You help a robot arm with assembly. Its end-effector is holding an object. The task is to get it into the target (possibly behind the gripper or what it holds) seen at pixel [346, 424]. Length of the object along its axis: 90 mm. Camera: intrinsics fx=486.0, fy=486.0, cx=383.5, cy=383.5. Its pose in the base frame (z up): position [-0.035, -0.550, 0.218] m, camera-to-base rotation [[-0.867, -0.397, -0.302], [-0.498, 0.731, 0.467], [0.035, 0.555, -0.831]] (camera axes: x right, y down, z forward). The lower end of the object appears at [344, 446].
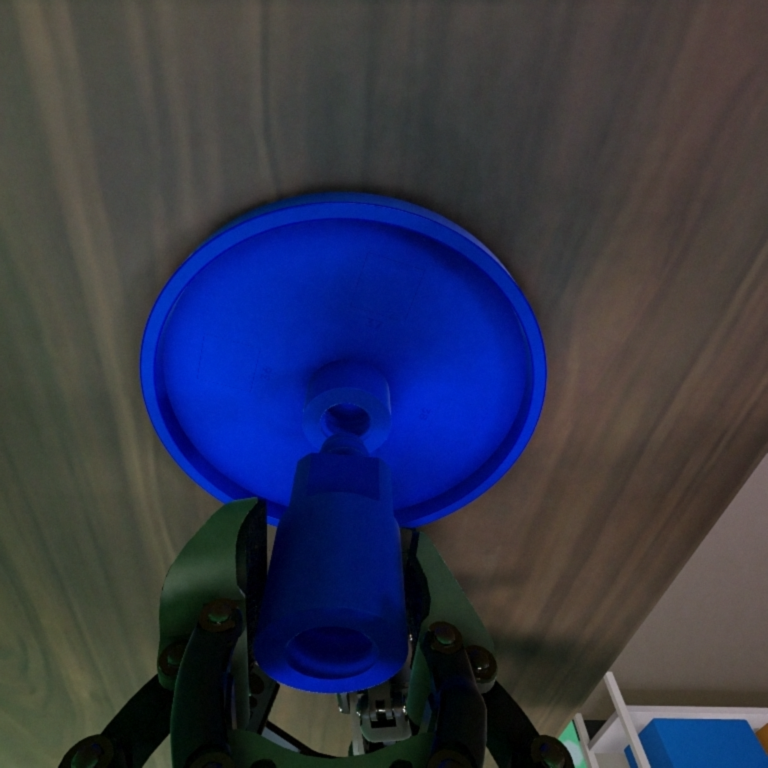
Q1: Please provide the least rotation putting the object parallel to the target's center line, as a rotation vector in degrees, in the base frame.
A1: [-1, -1, 0]
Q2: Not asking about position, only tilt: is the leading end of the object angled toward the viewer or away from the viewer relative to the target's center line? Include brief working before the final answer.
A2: If it were straight, the object would be seen about 41° from end-on
It's seen about 39° from end-on
Its back end leans 41 - 39 = 2° toward the viewer, so its leading end points away from the viewer
Answer: Away
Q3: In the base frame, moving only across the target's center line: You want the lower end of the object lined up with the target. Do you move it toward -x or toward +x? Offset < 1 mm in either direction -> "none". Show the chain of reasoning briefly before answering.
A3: Move to the right ≈ 0.5 mm, along [-0.90, -0.43, 0.00]
Move away from the viewer ≈ 7.6 mm, along [-0.43, 0.90, 0.00]
x: 0.5 × -0.9 + 7.6 × -0.43 = -3.7 mm
Answer: -x
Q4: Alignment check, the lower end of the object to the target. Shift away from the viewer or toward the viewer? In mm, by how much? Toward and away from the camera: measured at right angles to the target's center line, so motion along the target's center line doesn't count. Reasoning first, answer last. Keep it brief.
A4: Leading end at [344, 446], target at [346, 424]
Gap along the axis ≈ 24.3 mm
Pushed straight in, it lands at [346, 412]
Its miss has a component of 12.6 px toward the viewer
Scale that way ≈ 1.65 px/mm
Offset = 12.6 / 1.65 = 7.6 mm
Answer: Away, 7.6 mm
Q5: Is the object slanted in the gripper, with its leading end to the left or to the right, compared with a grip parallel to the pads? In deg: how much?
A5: Right, 1 degree
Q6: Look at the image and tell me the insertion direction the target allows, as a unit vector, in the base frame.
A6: [0.00, 0.00, -1.00]
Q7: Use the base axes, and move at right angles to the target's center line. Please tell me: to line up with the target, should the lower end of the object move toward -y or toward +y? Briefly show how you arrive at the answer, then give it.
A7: Move to the right ≈ 0.5 mm, along [-0.90, -0.43, 0.00]
Move away from the viewer ≈ 7.6 mm, along [-0.43, 0.90, 0.00]
y: 0.5 × -0.43 + 7.6 × 0.9 = 6.6 mm
Answer: +y
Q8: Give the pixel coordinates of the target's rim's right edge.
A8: [373, 426]
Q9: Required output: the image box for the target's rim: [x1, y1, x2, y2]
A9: [319, 403, 373, 445]
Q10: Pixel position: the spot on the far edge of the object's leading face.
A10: [343, 461]
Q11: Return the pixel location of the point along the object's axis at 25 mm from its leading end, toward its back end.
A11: [341, 486]
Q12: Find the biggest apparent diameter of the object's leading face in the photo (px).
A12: 41 px
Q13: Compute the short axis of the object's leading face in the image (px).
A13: 32 px
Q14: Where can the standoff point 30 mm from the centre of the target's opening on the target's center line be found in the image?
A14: [344, 468]
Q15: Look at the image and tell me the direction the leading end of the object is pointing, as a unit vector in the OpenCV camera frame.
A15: [-0.03, -0.53, 0.85]
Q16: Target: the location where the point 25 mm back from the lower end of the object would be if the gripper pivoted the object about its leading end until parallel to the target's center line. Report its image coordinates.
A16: [342, 488]
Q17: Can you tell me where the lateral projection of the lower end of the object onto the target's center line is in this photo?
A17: [345, 459]
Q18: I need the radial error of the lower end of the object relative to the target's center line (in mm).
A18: 7.7 mm
